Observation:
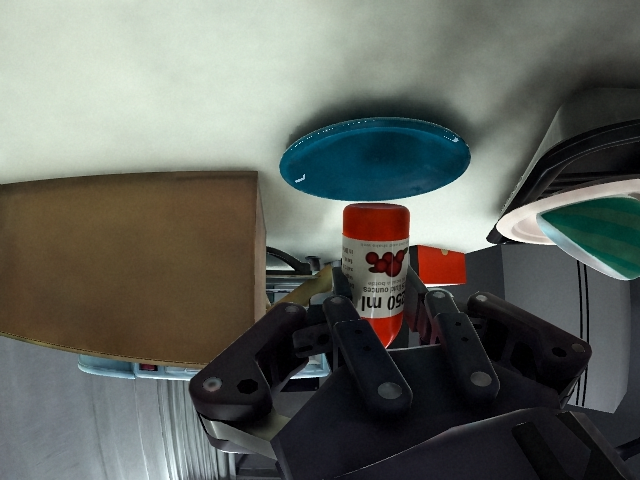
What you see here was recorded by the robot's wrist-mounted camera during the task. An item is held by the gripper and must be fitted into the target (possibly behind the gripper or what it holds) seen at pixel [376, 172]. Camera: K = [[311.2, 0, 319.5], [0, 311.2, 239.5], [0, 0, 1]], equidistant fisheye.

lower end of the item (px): (376, 205)
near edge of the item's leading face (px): (375, 208)
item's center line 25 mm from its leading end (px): (375, 253)
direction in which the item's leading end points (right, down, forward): [0.00, -0.98, -0.22]
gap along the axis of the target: 17.5 mm
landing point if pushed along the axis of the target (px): (374, 172)
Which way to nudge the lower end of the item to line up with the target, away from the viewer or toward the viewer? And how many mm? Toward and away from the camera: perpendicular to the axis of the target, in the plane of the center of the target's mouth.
0.4 mm away
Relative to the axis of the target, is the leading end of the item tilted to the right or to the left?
right
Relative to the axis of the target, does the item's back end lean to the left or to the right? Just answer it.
left
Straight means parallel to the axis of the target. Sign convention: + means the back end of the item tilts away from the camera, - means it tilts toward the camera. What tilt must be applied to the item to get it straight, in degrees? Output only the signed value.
-23
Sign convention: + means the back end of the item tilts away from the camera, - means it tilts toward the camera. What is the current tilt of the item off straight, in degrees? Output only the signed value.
+23
